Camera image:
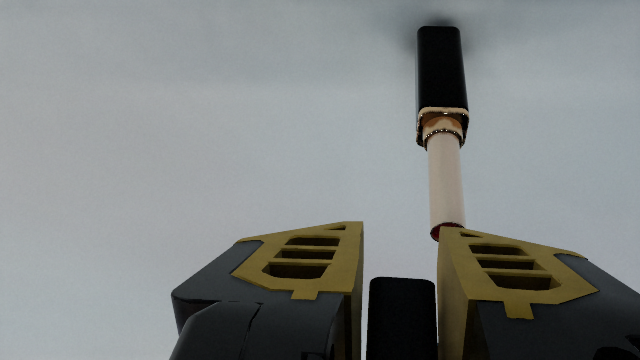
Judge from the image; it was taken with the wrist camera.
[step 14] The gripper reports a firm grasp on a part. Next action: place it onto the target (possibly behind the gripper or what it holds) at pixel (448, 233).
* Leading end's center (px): (400, 295)
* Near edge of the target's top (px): (448, 222)
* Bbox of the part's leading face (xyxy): [367, 275, 436, 314]
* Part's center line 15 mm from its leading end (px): (400, 355)
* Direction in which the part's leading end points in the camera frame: [0.10, -0.73, 0.67]
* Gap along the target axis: 19.9 mm
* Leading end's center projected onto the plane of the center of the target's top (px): (401, 227)
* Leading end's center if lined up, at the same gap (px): (452, 301)
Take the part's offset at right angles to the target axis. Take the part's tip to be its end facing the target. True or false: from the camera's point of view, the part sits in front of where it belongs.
True
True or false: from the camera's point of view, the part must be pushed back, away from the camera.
True
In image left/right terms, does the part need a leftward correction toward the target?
No
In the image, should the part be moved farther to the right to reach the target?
Yes
